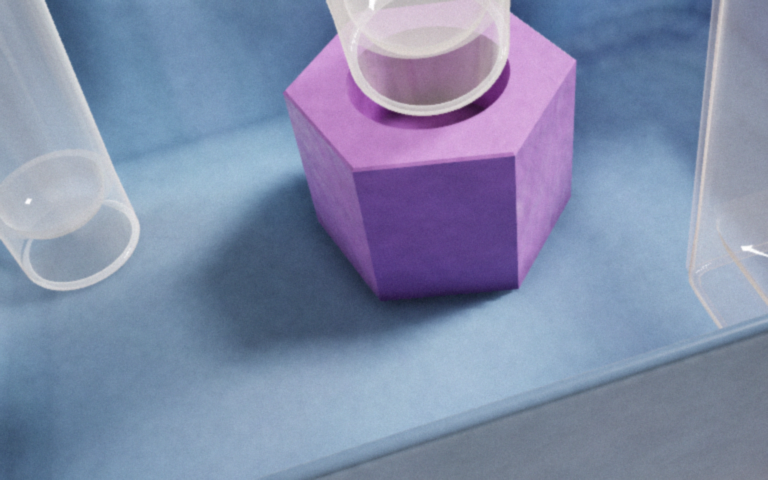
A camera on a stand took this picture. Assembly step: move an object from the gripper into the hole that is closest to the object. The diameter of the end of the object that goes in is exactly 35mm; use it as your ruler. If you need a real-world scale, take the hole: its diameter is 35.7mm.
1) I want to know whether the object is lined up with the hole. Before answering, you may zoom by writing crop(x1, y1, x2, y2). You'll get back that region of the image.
crop(250, 0, 580, 330)
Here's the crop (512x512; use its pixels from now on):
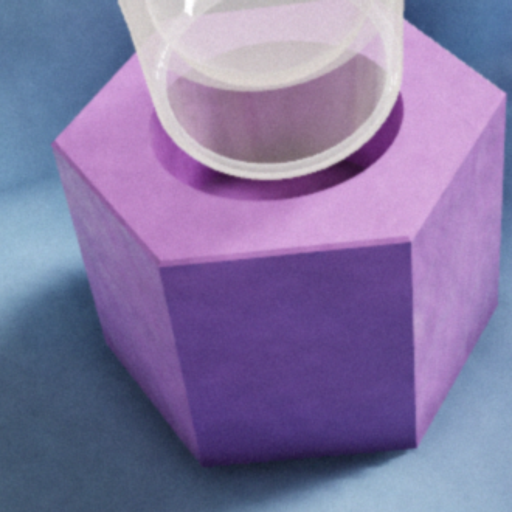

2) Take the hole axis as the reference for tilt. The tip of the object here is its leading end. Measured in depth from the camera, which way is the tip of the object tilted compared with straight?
Away from the camera

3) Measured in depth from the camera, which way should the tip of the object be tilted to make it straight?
Toward the camera
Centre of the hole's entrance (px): (274, 115)
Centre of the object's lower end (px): (276, 76)
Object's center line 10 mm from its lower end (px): (268, 28)
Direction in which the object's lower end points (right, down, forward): [0.14, 0.41, 0.90]
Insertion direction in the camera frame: [0.13, 0.66, 0.74]
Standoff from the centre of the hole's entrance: 6.8 mm
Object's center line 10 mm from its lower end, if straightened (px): (269, 12)
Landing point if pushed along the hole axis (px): (280, 116)
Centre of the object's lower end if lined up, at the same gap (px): (269, 75)
